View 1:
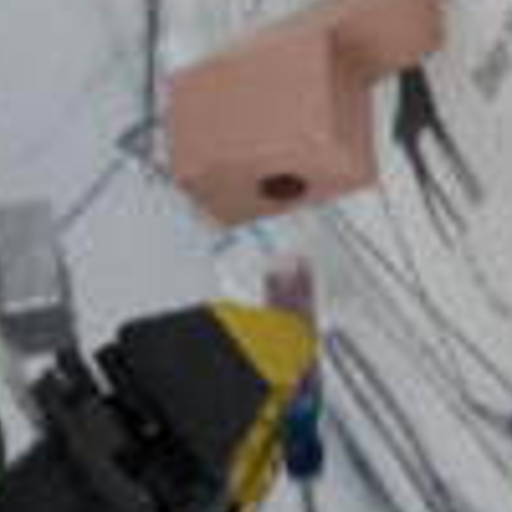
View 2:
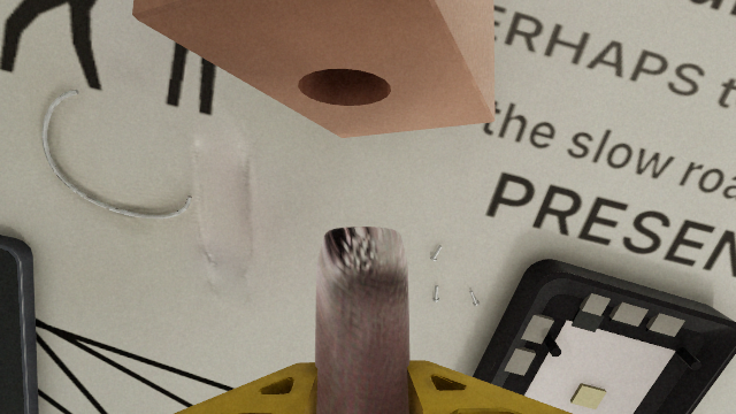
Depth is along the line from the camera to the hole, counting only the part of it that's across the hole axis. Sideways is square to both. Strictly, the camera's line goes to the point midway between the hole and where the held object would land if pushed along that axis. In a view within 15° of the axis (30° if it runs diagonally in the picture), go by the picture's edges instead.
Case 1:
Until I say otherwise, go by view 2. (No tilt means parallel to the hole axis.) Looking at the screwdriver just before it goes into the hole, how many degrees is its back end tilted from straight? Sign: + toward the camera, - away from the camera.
+3°
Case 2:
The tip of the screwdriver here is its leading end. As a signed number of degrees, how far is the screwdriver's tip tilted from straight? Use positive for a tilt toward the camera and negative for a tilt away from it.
-3°
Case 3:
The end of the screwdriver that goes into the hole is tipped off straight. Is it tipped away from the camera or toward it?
away
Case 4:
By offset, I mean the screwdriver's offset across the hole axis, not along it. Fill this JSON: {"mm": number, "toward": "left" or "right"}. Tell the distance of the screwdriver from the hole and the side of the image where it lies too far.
{"mm": 5, "toward": "right"}
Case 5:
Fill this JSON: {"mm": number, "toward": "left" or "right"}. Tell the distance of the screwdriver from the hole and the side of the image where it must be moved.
{"mm": 5, "toward": "left"}
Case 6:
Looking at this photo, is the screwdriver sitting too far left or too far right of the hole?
It's sitting too far right.
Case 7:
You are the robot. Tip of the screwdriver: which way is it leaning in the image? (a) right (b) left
b
